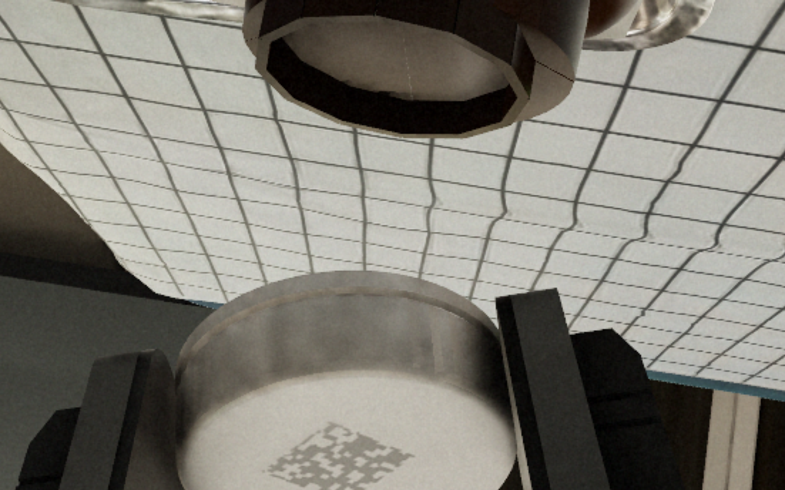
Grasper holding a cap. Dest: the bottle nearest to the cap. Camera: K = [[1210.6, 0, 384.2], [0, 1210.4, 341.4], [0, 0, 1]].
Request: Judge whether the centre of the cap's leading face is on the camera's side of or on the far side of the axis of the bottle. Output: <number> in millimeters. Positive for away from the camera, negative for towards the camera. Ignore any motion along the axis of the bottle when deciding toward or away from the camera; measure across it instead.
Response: 5.4

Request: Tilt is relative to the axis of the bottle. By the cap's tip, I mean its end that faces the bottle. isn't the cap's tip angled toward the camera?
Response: no
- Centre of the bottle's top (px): (389, 83)
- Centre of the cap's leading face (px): (342, 377)
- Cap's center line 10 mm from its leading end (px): (347, 449)
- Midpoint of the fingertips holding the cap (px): (341, 417)
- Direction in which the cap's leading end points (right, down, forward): [-0.08, -0.79, 0.61]

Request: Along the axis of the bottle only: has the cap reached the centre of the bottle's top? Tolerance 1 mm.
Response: No
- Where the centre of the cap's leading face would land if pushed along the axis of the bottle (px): (391, 102)
